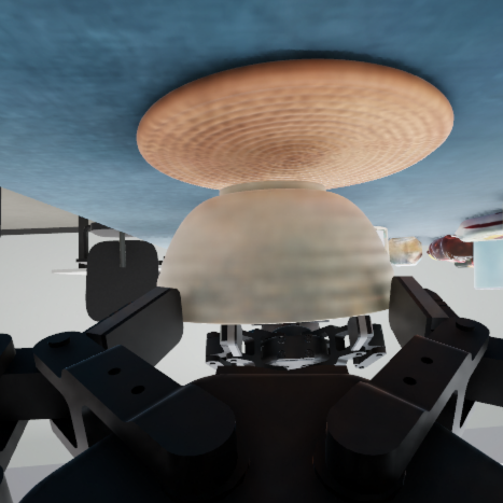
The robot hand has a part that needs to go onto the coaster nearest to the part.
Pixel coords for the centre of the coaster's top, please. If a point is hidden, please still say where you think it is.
(293, 159)
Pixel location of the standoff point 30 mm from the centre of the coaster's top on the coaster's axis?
(296, 214)
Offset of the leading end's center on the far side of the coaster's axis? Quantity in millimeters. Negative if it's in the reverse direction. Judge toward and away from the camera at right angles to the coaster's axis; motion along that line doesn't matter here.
-8
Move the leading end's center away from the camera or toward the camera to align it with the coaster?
away
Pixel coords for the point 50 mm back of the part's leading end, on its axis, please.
(277, 288)
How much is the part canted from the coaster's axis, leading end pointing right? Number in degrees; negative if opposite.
+0.1
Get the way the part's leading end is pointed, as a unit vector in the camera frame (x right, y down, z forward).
[-0.05, -1.00, 0.00]
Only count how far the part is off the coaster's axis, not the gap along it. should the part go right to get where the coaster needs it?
yes
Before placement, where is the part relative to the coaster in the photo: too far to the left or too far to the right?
It's too far to the left.
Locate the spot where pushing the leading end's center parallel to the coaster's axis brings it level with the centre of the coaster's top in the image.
(270, 155)
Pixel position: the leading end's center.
(272, 190)
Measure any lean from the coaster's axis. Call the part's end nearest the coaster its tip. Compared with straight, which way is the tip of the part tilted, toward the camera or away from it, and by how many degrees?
Toward the camera, 4.6°
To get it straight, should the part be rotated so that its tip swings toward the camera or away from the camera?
Away from the camera
